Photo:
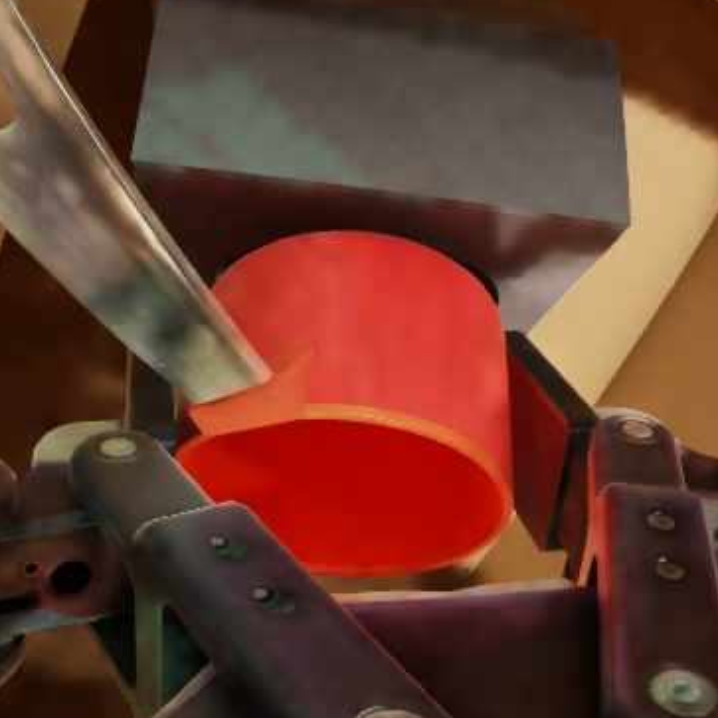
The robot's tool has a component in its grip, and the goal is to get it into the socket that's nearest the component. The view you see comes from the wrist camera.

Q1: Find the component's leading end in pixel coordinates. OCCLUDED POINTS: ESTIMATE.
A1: [353, 322]

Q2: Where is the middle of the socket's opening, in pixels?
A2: [357, 295]

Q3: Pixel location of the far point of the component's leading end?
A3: [346, 400]

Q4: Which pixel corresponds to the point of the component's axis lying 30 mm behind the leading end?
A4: [339, 477]

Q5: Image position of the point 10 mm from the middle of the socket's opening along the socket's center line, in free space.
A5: [353, 345]

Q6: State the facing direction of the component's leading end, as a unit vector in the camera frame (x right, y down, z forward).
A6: [0.17, -0.77, 0.61]

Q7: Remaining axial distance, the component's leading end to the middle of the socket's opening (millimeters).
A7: 11 mm

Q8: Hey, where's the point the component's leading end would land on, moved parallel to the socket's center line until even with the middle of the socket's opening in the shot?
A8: [358, 260]

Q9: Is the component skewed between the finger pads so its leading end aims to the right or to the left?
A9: Right

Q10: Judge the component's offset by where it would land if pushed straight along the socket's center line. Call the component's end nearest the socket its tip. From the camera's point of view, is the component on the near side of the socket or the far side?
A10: The near side.

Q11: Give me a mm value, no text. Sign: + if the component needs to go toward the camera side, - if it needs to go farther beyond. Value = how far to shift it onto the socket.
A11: -17

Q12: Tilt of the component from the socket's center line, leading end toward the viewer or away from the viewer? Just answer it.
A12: Away

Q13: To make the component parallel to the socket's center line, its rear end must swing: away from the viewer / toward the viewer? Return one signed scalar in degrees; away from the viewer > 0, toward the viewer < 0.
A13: 18
